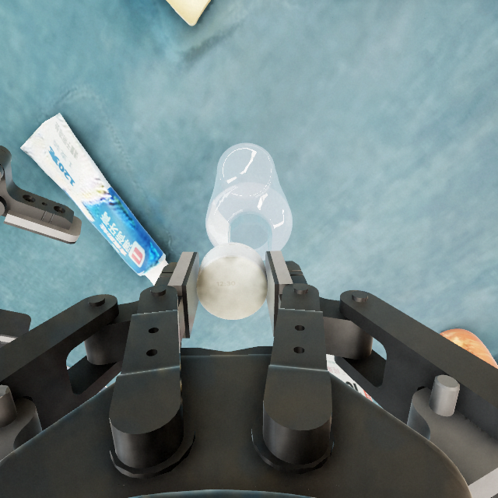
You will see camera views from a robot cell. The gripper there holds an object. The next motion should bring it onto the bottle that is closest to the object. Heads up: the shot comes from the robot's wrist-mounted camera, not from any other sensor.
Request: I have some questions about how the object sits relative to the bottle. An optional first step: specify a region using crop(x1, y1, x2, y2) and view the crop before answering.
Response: crop(170, 210, 310, 350)
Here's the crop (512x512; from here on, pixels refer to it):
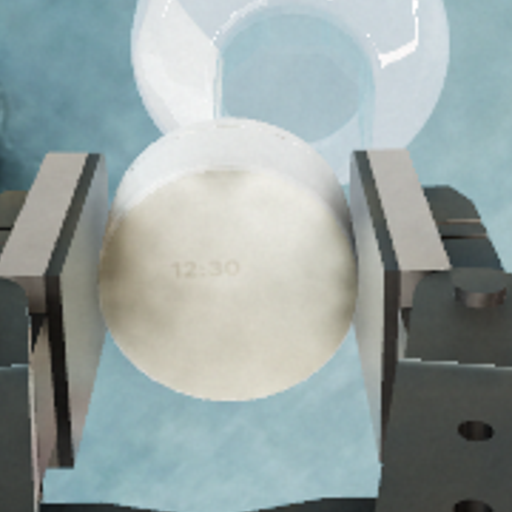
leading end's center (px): (230, 230)
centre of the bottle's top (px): (294, 119)
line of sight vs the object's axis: 25°
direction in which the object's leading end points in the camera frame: [-0.03, -0.35, 0.94]
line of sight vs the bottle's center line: 25°
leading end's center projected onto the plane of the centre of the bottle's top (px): (236, 126)
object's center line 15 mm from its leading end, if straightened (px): (227, 292)

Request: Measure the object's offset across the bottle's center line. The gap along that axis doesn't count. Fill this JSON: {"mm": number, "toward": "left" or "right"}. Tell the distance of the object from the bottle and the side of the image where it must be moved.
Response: {"mm": 8.8, "toward": "right"}

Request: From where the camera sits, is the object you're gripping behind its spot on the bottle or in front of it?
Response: Behind

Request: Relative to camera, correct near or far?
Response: Near

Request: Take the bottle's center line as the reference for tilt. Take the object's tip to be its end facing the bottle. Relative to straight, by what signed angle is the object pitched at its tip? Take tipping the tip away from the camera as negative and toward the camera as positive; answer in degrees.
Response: -5°

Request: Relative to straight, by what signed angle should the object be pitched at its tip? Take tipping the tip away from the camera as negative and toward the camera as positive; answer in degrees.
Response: +5°
